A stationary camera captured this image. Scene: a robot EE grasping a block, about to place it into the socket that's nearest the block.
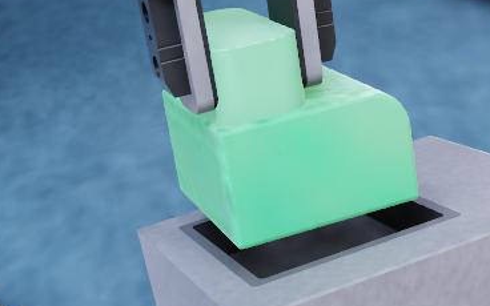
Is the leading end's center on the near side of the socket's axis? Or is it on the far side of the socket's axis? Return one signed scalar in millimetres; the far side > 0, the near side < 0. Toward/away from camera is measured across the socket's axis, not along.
1.8
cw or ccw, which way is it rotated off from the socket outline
cw
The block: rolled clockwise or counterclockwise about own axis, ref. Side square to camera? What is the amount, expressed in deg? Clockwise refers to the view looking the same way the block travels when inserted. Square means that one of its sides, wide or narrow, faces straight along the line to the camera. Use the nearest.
Counterclockwise, 19 deg
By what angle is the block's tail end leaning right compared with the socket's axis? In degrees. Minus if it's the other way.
3
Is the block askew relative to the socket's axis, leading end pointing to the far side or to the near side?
Far side
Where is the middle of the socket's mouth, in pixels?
[310, 221]
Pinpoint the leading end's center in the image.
[293, 194]
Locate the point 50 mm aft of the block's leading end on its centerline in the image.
[270, 46]
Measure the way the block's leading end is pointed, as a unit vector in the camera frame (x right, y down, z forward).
[0.15, 0.93, 0.32]
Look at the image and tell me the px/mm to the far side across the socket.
1.0
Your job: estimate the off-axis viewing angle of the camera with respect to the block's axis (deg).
69 deg
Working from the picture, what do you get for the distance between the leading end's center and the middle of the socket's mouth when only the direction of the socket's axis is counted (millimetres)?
9.5 mm
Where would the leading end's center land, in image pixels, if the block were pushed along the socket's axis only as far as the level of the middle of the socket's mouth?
[299, 221]
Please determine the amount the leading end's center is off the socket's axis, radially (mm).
4.2 mm
